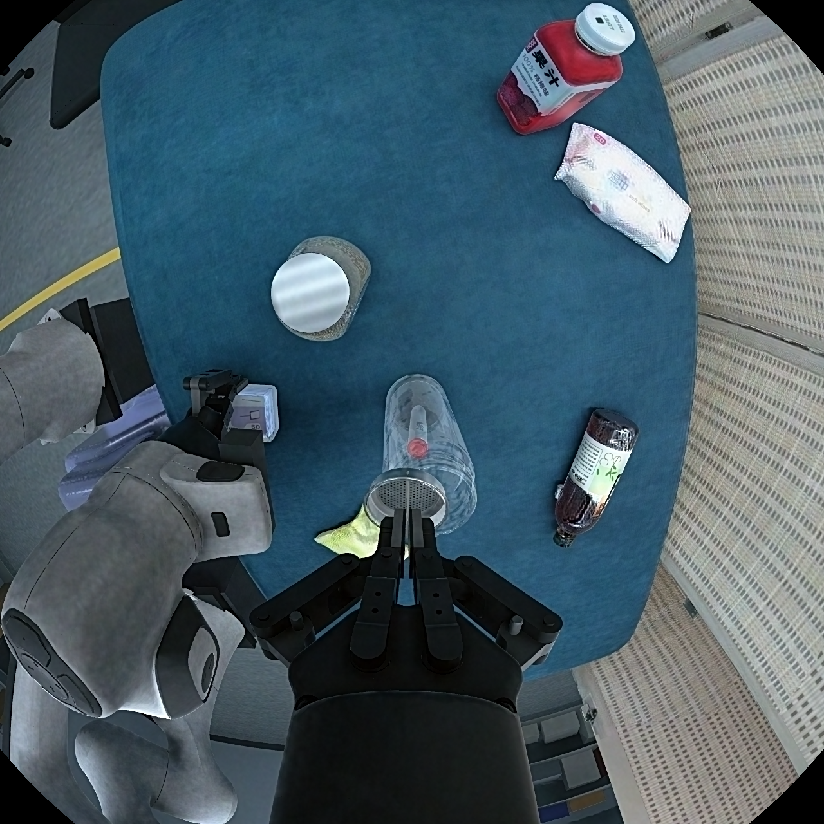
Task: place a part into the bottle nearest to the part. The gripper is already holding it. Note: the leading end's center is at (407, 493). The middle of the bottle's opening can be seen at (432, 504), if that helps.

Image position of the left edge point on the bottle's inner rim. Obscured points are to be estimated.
(391, 508)
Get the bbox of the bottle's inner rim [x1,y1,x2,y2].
[391, 470, 472, 534]
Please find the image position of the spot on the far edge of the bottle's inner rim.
(435, 534)
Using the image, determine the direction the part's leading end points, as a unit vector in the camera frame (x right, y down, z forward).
[0.06, -0.53, 0.85]
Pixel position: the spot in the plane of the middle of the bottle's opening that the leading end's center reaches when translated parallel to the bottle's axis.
(407, 487)
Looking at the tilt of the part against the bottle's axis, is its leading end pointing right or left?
Right
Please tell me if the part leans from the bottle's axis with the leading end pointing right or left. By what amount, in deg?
Right, 7 degrees
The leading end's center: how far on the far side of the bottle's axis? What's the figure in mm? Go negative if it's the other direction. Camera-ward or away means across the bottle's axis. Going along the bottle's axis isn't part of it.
-15.5
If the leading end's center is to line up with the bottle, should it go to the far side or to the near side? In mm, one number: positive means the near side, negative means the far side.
-15.5
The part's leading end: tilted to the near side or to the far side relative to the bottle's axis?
Near side
